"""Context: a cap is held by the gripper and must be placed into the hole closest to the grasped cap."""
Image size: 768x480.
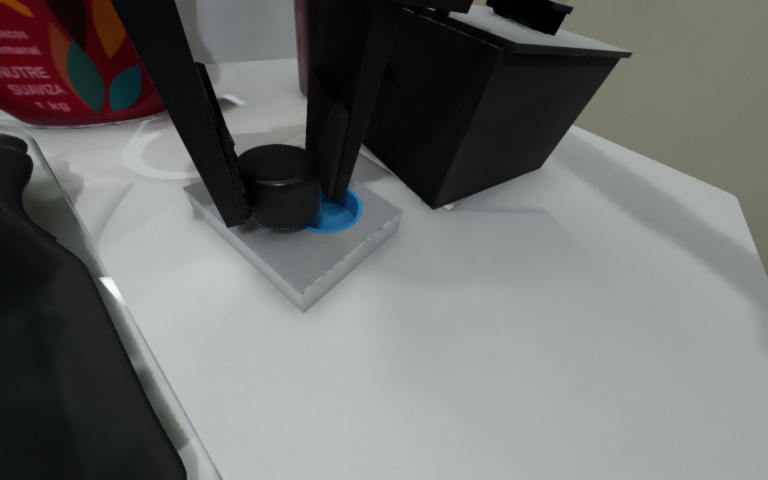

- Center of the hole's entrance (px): [325, 205]
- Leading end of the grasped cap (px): [285, 204]
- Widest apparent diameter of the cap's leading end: 75 px
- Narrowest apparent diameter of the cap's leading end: 44 px
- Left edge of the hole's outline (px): [289, 205]
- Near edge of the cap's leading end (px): [284, 229]
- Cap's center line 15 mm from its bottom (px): [280, 178]
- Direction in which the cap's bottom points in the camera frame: [-0.14, 0.69, 0.71]
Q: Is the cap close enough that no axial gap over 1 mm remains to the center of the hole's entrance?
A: No
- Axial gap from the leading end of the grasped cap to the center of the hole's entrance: 7.4 mm
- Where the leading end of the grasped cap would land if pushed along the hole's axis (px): [286, 215]
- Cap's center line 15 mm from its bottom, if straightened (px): [281, 179]
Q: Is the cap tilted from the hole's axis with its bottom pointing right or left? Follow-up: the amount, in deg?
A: 1° right
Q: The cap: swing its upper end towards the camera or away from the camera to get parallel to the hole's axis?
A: Towards
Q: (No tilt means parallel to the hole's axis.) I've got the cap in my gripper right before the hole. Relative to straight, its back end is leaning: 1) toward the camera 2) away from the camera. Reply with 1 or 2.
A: 2
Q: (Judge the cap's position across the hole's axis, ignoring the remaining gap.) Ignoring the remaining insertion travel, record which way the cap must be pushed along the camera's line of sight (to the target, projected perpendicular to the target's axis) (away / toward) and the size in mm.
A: Away, 7.4 mm
